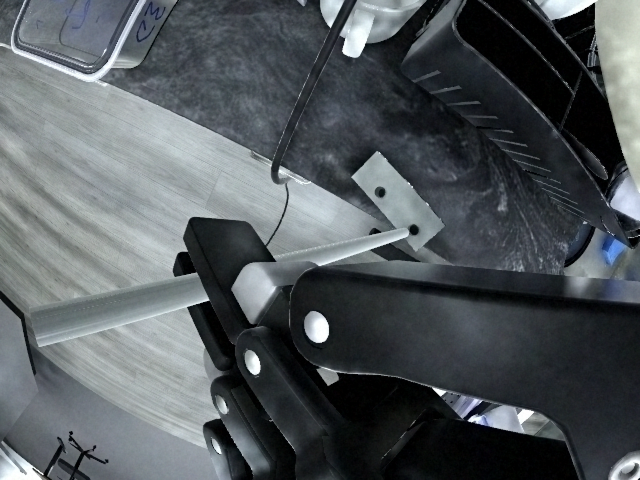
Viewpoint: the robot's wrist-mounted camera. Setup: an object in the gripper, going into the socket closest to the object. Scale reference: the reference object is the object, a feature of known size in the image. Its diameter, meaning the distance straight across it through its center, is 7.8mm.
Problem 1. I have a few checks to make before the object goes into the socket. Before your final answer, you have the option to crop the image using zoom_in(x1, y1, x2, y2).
zoom_in(340, 190, 440, 290)
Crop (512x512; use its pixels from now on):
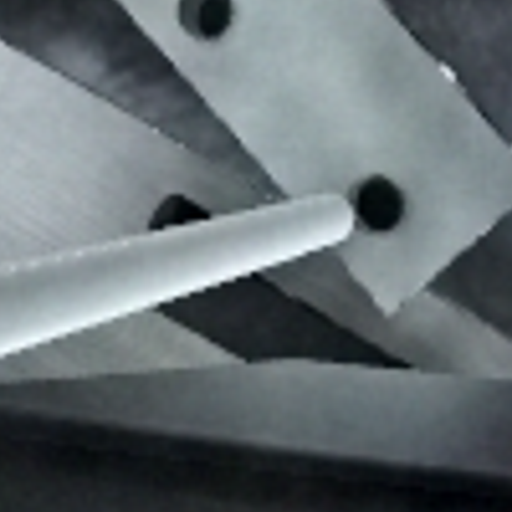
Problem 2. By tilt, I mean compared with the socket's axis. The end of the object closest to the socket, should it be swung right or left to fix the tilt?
It should be swung left.
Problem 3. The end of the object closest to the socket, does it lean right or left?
It leans right.
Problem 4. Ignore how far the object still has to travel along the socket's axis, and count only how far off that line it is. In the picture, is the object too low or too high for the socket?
It's too low in the picture.
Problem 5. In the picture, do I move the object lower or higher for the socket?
Move it higher in the picture.
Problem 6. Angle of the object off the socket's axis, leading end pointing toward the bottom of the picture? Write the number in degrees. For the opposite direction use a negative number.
-2
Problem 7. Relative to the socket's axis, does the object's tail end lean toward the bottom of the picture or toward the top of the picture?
down
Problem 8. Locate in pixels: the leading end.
(330, 218)
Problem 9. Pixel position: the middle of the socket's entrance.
(373, 205)
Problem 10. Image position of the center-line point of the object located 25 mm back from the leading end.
(282, 231)
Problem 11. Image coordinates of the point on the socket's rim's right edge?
(403, 205)
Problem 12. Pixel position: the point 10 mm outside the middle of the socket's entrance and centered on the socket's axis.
(365, 207)
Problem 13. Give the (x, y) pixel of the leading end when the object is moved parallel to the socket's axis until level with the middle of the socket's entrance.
(333, 217)
